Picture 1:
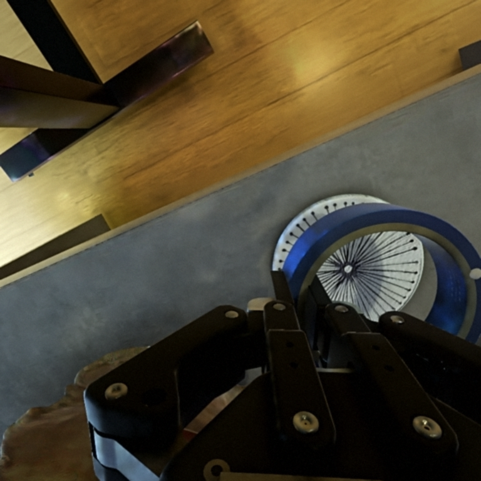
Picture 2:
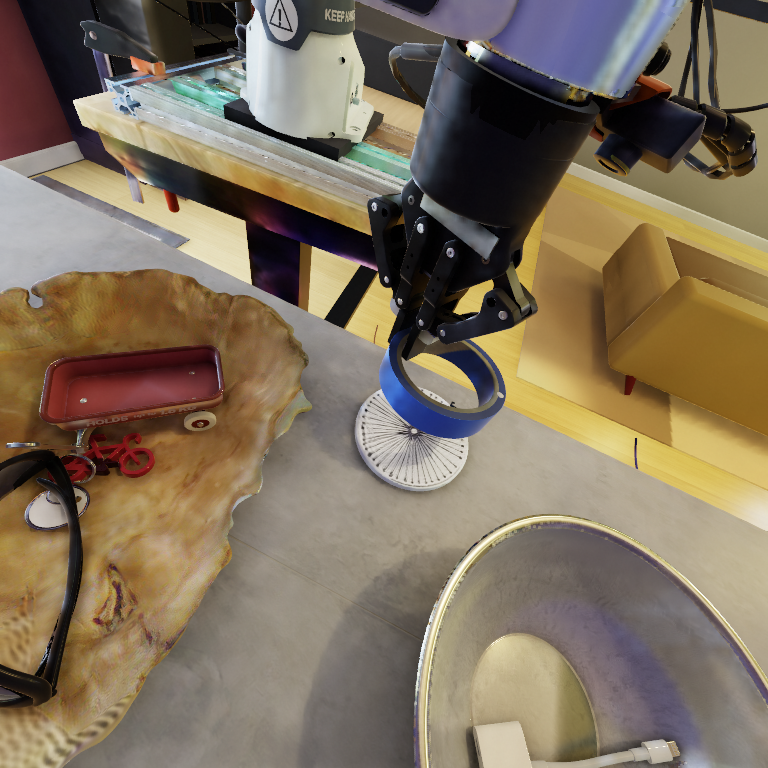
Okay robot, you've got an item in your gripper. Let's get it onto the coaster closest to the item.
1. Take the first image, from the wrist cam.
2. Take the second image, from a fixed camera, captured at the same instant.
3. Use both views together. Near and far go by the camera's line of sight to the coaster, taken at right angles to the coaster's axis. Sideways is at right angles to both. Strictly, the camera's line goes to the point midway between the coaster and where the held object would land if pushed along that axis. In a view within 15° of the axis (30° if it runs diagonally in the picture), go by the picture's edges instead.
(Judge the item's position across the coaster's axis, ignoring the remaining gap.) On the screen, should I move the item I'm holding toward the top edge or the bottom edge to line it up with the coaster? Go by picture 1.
bottom
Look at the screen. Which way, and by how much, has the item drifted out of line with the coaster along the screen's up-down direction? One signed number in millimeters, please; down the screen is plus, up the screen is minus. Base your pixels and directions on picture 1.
-10.0 mm
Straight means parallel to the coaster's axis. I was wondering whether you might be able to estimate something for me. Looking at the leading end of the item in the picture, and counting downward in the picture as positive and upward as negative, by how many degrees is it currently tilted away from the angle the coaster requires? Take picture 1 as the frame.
+6°
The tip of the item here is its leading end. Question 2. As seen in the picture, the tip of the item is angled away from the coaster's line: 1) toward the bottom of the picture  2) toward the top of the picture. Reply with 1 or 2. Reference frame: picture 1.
1
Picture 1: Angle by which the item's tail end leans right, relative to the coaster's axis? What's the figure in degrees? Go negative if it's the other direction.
1
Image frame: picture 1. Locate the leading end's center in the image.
[366, 290]
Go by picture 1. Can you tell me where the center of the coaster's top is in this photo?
[347, 269]
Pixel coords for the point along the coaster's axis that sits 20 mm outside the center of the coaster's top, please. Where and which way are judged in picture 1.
[356, 282]
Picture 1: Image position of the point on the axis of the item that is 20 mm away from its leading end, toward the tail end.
[382, 305]
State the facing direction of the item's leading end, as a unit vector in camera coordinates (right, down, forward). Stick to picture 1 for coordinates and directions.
[0.01, -0.21, 0.98]
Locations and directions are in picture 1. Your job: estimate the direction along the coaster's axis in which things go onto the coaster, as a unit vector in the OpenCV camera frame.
[0.03, -0.31, 0.95]
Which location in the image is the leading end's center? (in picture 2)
[435, 387]
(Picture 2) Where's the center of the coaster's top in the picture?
[413, 431]
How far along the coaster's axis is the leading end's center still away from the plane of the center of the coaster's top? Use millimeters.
51.9 mm
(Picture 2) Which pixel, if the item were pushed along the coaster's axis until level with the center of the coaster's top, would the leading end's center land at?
[416, 421]
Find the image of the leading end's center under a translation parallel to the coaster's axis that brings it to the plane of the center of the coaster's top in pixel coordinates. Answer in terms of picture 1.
[340, 256]
